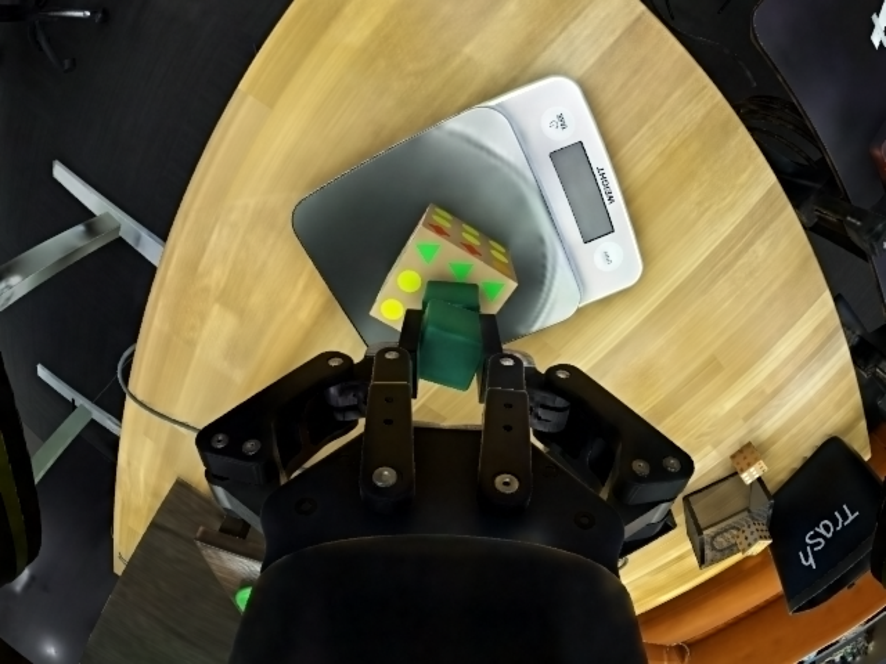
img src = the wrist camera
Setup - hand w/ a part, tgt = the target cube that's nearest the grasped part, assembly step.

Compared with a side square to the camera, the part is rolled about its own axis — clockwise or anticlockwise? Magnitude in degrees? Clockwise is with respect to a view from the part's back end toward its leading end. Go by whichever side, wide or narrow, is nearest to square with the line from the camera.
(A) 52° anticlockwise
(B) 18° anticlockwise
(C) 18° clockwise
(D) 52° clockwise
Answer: C
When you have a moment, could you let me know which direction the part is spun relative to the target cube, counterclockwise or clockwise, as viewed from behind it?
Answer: Clockwise
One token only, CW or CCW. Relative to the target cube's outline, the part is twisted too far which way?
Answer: CW
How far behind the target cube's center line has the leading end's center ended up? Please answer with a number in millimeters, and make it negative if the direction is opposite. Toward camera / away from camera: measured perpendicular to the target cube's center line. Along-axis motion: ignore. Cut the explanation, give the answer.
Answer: 0.0
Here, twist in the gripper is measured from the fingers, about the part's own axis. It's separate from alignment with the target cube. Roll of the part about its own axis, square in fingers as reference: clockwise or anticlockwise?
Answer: clockwise
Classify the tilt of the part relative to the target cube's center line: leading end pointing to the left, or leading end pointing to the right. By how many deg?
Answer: 2° left
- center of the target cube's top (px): [449, 328]
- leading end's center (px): [448, 329]
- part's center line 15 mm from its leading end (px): [448, 347]
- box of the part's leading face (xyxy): [413, 296, 486, 359]
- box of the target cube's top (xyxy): [420, 301, 480, 354]
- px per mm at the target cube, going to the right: 2.2
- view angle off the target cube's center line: 29°
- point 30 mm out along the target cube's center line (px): [445, 366]
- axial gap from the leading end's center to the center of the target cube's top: 0.5 mm
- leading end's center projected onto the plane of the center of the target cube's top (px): [448, 328]
